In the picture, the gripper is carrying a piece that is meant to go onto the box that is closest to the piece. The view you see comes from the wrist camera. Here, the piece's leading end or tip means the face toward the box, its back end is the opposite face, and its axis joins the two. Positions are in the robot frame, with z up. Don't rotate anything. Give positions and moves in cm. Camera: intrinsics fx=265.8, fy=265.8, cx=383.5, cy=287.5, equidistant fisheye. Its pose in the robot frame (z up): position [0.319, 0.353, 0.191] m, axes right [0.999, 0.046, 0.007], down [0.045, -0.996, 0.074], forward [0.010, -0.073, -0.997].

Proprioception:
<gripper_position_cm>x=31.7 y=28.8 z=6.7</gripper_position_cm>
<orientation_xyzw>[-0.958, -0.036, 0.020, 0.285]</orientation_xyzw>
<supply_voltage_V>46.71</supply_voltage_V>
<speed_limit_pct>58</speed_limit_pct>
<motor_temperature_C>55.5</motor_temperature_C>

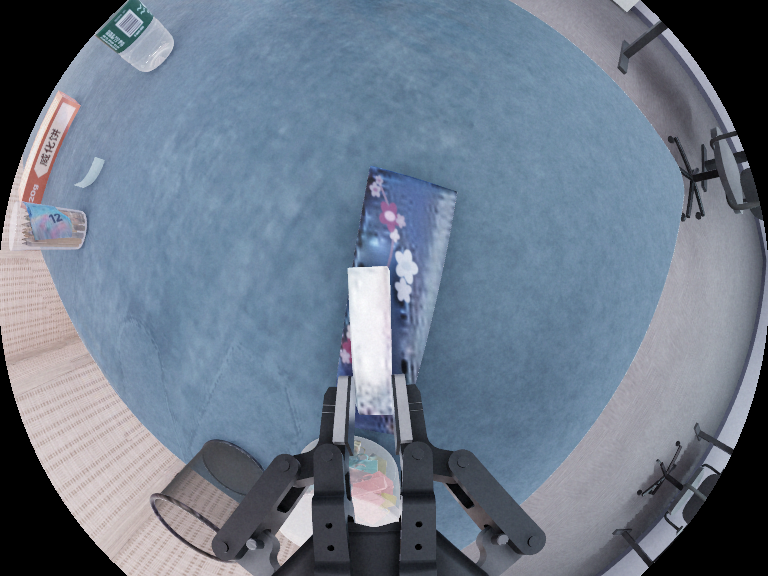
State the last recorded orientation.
[-0.958, -0.036, 0.020, 0.285]
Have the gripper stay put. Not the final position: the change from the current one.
x=0.0 y=0.0 z=0.0
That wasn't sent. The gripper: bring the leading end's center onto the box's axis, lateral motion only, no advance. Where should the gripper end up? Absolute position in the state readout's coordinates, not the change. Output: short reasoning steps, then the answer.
Now at x=31.7 y=28.8 z=6.7
Move by x=0.8 y=1.5 z=0.0
x: 31.7 + 0.8 = 32.5
y: 28.8 + 1.5 = 30.3
z: 6.7 + 0.0 = 6.7
Final answer: x=32.5 y=30.3 z=6.7
